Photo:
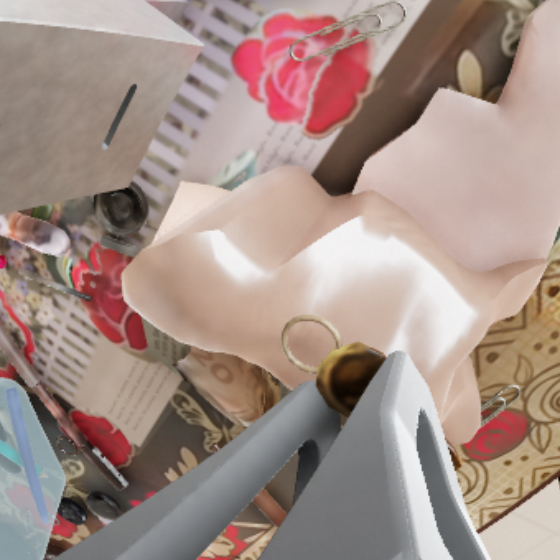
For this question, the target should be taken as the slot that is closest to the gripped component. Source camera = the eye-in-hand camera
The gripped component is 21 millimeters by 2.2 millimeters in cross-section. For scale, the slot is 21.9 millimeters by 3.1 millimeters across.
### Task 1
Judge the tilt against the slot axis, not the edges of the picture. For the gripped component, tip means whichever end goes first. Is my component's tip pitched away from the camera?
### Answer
No.
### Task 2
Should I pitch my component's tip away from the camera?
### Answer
Yes.
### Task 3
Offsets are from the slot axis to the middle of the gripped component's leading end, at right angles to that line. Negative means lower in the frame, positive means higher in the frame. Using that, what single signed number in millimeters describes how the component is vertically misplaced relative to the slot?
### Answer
-9.2 mm
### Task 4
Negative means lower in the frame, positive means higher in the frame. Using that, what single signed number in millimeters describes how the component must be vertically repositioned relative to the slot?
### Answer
+9.2 mm
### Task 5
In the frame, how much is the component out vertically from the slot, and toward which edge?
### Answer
9.2 mm, toward the bottom edge
